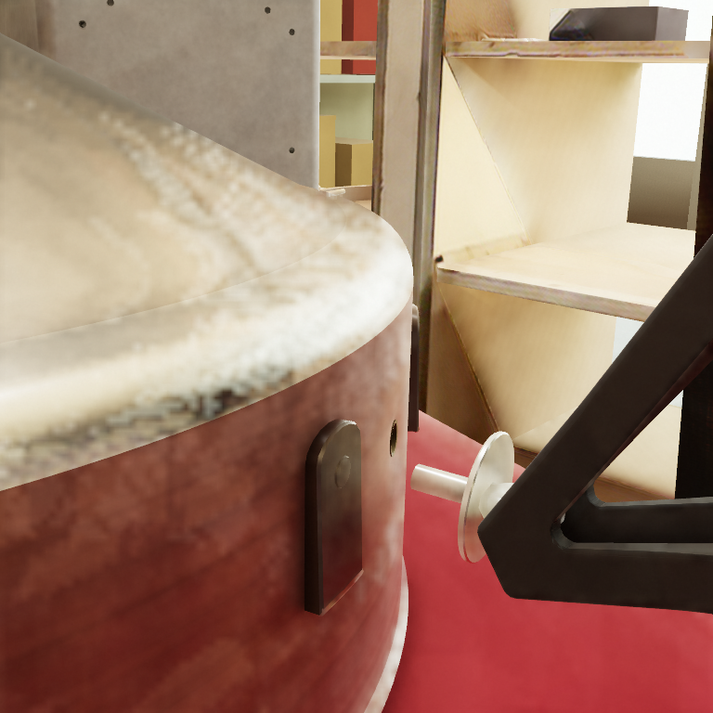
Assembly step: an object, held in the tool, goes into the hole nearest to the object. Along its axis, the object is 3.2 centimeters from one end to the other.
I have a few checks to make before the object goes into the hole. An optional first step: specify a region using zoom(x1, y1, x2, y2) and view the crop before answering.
zoom(330, 400, 520, 590)
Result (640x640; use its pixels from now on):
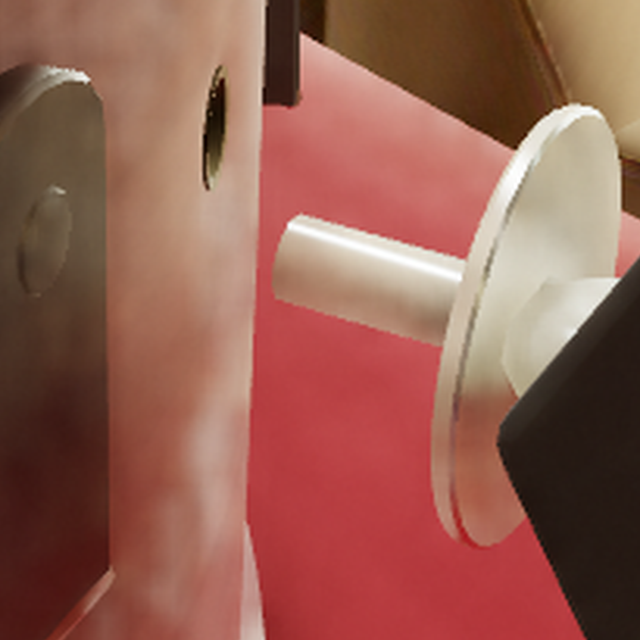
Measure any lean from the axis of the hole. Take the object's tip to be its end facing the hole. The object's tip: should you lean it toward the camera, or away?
toward
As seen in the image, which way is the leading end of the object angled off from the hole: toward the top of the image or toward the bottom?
top
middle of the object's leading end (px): [291, 257]
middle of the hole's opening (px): [219, 128]
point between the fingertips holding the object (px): [612, 477]
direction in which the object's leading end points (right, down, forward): [-0.87, -0.20, 0.44]
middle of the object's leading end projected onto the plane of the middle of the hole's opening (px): [211, 249]
